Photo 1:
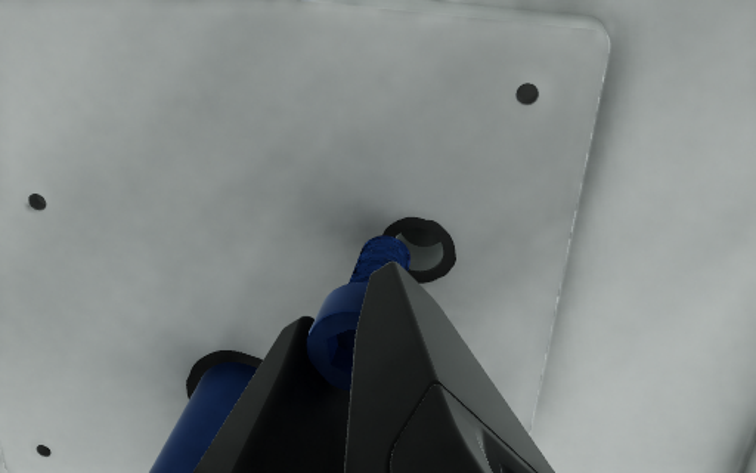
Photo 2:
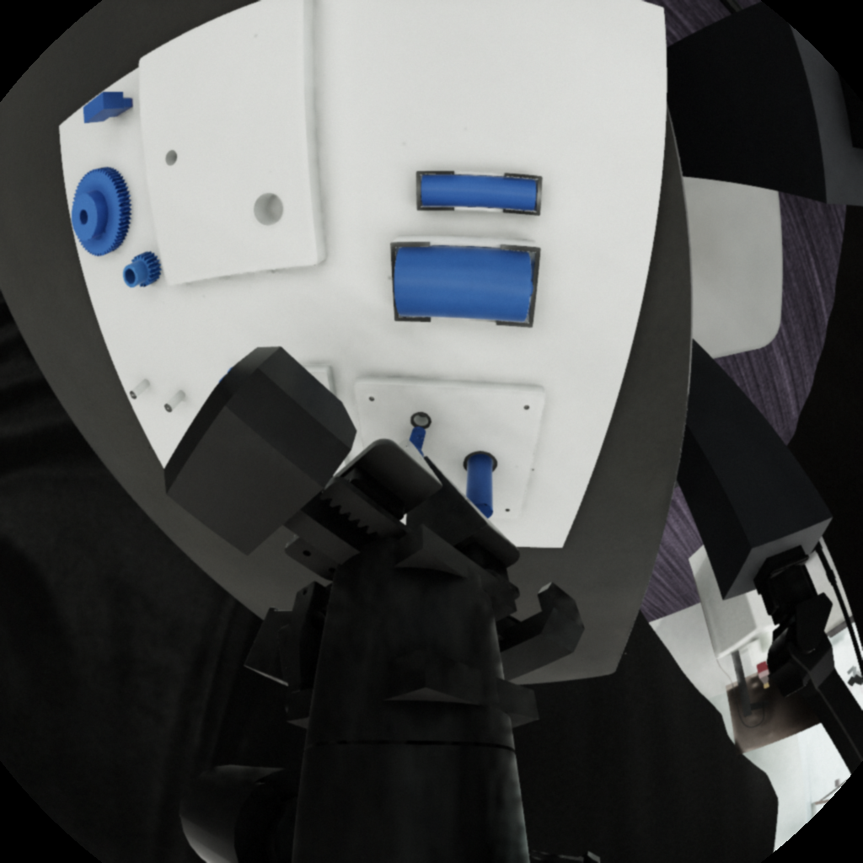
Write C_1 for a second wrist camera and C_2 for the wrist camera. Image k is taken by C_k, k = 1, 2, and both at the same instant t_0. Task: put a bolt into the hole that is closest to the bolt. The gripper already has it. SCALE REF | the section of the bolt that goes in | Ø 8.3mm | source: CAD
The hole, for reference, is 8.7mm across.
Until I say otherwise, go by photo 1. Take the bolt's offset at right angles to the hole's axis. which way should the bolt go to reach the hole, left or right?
right
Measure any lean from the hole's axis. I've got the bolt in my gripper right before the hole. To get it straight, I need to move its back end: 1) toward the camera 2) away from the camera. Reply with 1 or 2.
2
